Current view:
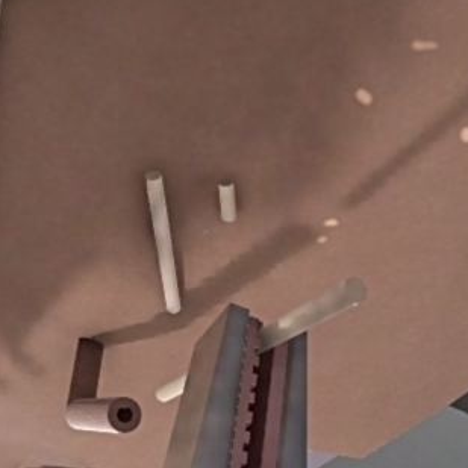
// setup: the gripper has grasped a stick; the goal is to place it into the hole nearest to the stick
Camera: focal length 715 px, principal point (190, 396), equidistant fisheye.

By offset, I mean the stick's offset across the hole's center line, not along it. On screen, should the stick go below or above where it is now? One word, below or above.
below
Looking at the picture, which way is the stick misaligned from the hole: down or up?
Up
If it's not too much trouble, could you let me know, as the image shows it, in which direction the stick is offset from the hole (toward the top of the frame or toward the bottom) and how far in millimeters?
Toward the top of the frame, 5.9 mm
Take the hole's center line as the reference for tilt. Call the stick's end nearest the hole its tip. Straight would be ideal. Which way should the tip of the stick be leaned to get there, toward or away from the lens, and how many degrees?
Toward the lens, 4°
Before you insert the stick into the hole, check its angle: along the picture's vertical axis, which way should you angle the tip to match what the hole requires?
Up
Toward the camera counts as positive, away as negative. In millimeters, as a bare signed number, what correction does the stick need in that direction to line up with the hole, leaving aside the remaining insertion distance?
7.6
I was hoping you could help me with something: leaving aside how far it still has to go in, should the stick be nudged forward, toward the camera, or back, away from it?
forward
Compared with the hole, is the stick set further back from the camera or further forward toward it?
Further back
